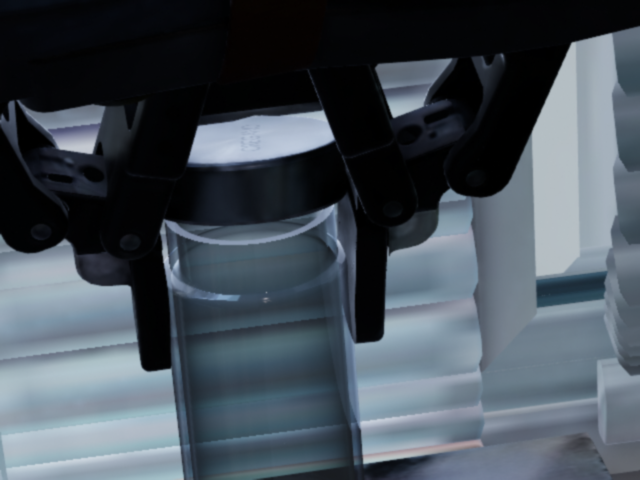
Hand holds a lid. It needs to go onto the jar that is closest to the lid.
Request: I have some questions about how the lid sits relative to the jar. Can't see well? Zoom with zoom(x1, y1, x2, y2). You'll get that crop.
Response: zoom(70, 60, 360, 350)
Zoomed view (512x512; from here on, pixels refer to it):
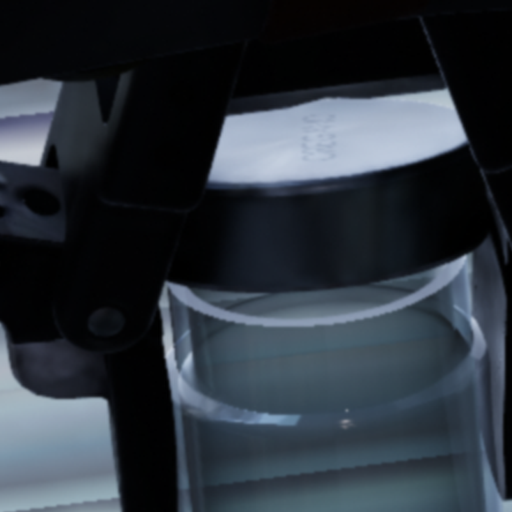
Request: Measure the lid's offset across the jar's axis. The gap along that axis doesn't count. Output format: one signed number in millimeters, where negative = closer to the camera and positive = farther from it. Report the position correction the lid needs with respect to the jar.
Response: 3.5
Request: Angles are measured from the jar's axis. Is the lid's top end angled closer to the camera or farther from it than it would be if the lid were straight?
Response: It's angled farther from the camera.
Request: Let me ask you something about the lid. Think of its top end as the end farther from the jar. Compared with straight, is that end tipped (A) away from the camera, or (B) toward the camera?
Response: A
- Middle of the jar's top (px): [316, 261]
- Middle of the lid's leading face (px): [315, 243]
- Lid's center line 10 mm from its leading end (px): [308, 166]
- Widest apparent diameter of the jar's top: 300 px
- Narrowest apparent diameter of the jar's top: 123 px
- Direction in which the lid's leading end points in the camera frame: [0.08, 0.96, 0.28]
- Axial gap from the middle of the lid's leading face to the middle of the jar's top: 4.0 mm
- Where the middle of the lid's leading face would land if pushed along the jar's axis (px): [317, 272]
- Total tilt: 9°
